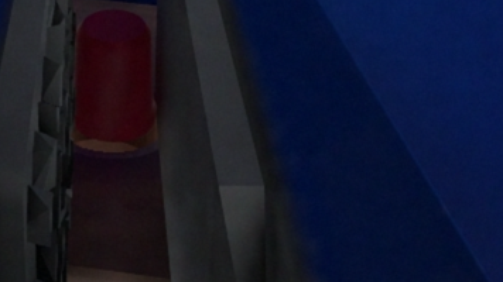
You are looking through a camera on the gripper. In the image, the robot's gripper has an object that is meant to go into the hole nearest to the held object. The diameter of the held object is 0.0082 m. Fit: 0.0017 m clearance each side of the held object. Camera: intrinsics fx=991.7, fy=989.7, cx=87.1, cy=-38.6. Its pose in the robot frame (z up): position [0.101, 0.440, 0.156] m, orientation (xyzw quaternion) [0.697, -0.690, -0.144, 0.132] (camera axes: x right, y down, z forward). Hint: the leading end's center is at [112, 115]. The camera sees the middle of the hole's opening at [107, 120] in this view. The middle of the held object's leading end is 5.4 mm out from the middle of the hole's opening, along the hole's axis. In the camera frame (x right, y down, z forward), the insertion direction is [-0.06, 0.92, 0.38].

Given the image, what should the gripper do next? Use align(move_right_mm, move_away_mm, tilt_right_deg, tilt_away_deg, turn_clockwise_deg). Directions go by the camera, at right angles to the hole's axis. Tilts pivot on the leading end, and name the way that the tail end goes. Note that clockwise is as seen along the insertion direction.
align(-0.5, 7.9, 3, 5, 0)
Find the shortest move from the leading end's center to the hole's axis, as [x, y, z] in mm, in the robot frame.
[0.0, 0.1, -7.9]
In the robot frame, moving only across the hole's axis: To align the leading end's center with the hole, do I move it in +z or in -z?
-z
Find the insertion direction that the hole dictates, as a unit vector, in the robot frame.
[-1.00, 0.05, 0.00]
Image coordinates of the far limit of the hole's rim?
[110, 92]
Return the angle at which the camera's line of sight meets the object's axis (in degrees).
54 degrees
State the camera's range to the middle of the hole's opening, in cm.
10.5 cm
